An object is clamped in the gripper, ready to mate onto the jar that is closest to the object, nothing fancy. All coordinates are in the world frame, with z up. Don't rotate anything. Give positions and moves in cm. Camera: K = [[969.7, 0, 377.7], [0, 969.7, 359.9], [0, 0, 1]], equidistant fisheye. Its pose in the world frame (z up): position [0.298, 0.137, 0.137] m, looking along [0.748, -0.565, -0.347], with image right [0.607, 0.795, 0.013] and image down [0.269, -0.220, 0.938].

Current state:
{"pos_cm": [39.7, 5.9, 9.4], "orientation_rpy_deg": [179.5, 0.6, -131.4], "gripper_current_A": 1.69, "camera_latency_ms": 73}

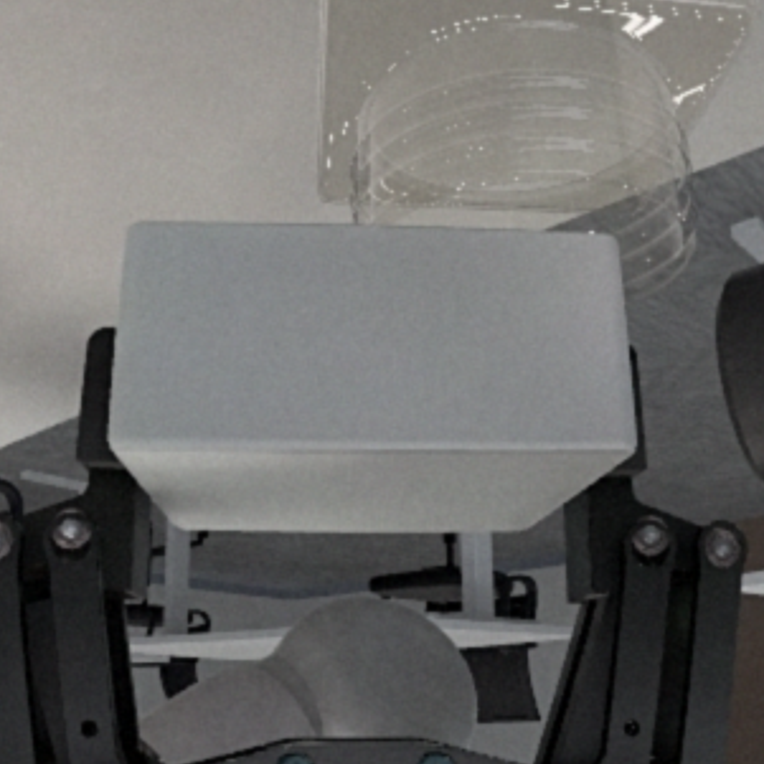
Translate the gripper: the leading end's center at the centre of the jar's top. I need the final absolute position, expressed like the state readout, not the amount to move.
[40.4, 8.2, 9.0]
